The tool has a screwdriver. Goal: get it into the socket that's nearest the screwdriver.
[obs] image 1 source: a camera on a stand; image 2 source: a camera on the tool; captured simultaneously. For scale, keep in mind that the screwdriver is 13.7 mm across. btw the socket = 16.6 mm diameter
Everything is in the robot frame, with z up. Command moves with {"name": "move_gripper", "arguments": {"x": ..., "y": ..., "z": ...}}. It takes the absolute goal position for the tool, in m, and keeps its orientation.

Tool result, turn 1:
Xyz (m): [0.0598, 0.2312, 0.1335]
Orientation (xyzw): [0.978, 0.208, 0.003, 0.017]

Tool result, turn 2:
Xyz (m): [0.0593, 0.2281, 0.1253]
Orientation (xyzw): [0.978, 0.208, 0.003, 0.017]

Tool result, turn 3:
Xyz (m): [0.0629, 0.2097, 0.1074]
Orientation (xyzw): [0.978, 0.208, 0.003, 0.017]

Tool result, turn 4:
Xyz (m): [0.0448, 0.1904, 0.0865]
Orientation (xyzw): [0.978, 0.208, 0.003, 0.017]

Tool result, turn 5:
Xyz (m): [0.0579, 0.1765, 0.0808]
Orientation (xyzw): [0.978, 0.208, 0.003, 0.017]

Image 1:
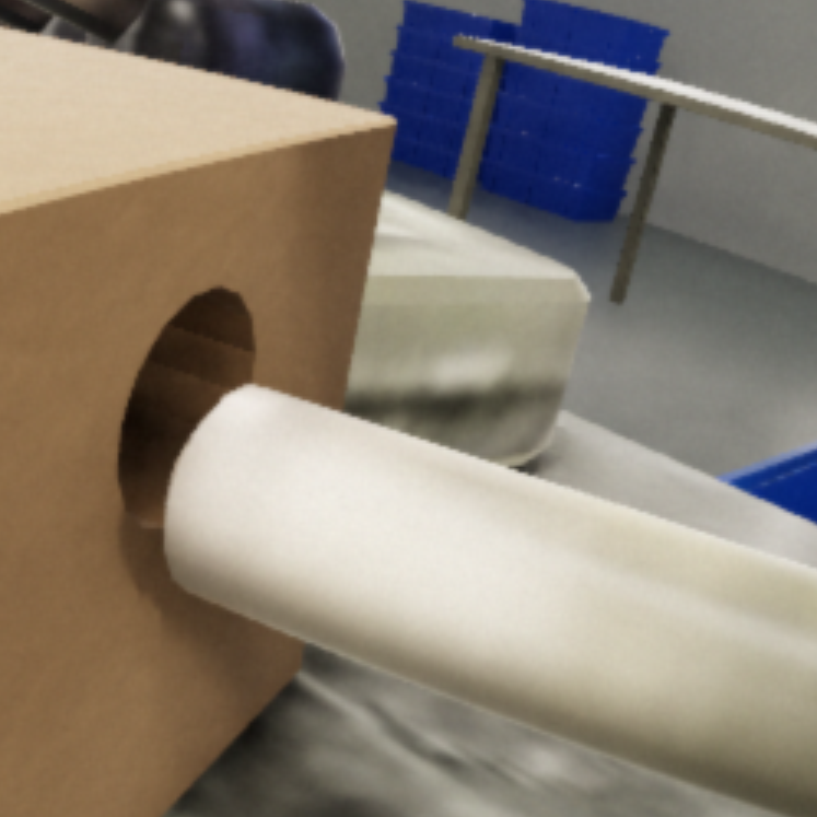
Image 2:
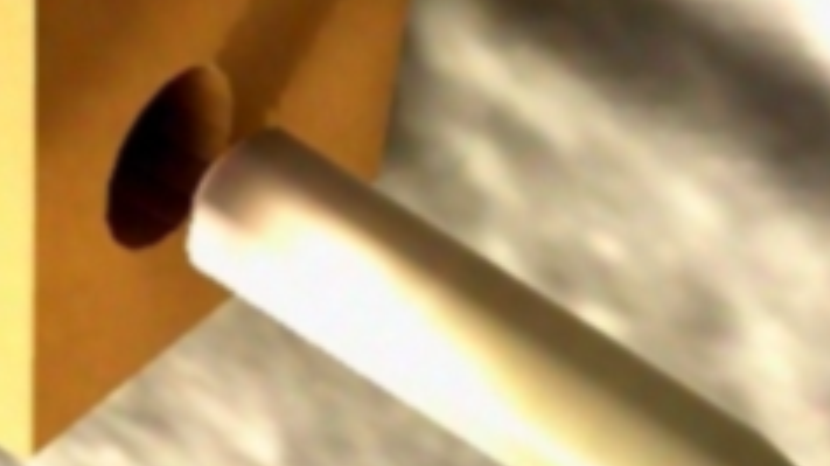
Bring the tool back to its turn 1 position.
{"name": "move_gripper", "arguments": {"x": 0.0598, "y": 0.2312, "z": 0.1335}}
